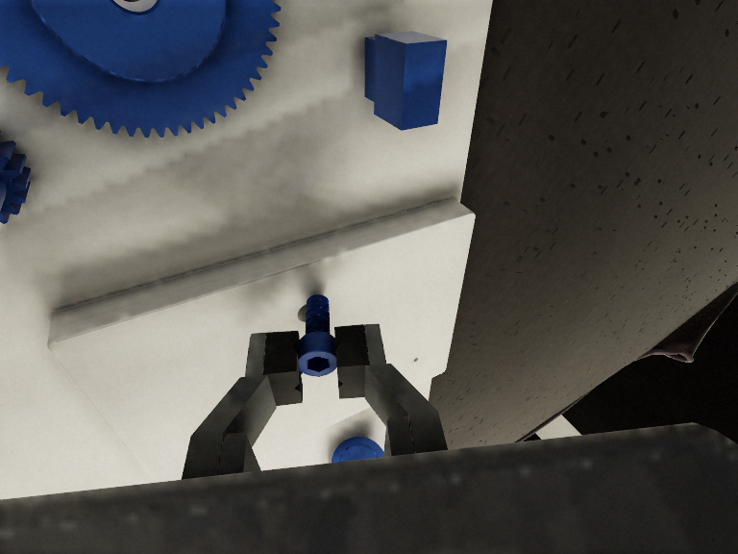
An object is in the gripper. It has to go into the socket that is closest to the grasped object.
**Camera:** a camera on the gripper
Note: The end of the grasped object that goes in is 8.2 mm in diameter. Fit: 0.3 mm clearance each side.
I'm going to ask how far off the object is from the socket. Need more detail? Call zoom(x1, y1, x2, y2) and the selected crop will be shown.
zoom(270, 250, 410, 390)
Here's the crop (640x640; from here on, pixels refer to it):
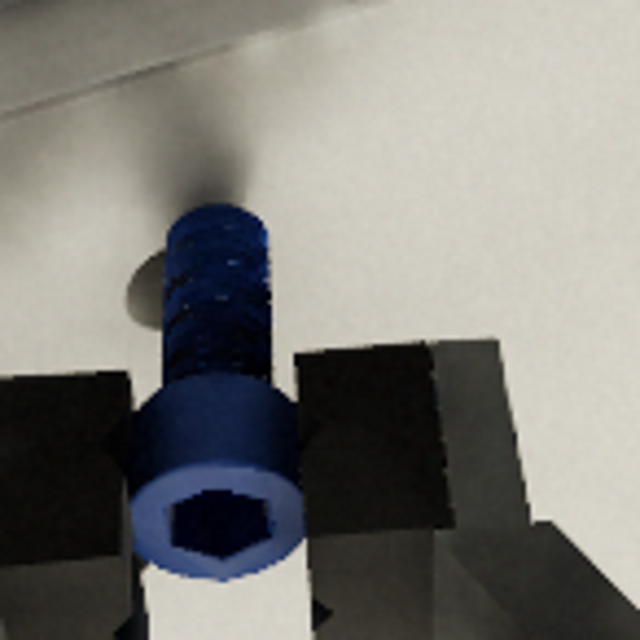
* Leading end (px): (217, 238)
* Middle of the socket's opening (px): (178, 286)
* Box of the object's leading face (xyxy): [164, 198, 269, 276]
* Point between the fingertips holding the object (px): (217, 397)
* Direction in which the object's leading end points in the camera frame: [-0.10, -0.63, 0.77]
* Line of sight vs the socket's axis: 46 deg
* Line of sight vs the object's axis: 43 deg
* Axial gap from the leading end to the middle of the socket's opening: 3 mm
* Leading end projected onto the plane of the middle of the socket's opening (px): (204, 218)

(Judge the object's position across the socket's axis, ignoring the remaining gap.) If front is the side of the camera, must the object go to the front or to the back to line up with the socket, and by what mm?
To the back, 5 mm.

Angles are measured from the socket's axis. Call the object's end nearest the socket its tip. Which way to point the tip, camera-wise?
Toward the camera.

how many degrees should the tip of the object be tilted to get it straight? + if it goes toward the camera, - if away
+7°

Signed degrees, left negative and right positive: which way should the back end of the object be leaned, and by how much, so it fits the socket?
+21°

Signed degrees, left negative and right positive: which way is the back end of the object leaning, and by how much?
-21°
